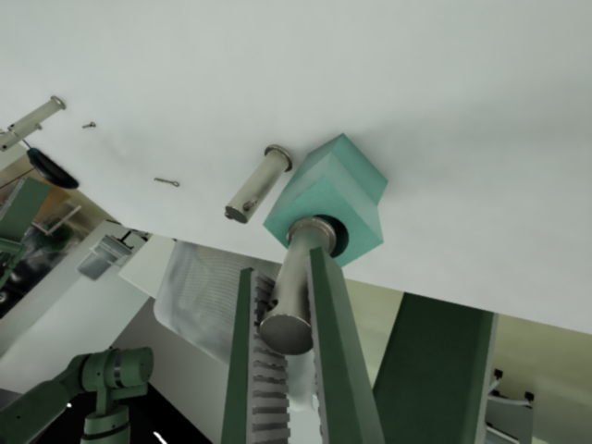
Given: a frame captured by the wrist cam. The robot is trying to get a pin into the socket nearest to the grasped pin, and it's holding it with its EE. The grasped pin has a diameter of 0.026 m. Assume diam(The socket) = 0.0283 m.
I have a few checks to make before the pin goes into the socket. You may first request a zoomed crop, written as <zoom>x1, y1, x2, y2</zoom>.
<zoom>210, 140, 420, 350</zoom>
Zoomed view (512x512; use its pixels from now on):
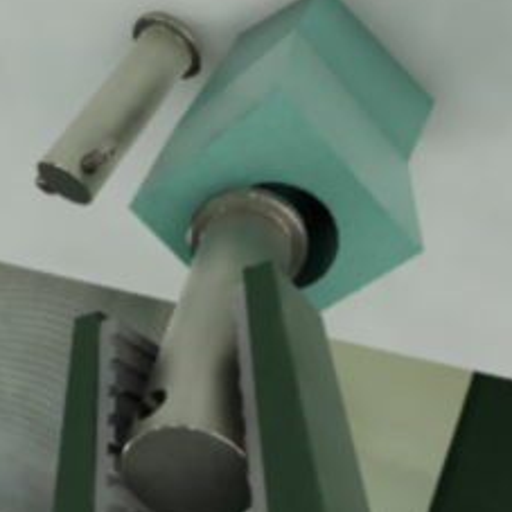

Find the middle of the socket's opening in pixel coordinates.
[274, 239]

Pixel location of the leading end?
[248, 238]

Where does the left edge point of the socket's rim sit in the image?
[211, 226]

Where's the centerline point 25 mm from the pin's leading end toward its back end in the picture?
[231, 305]

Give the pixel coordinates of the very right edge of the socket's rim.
[337, 252]

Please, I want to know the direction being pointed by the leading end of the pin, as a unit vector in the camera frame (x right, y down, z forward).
[0.17, -0.45, 0.87]

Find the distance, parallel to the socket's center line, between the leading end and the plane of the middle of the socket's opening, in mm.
1.9 mm

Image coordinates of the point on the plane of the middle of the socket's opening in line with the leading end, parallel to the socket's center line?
[249, 234]

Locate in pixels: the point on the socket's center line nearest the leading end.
[273, 243]

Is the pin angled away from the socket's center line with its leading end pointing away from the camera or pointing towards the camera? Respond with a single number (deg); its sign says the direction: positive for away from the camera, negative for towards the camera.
1
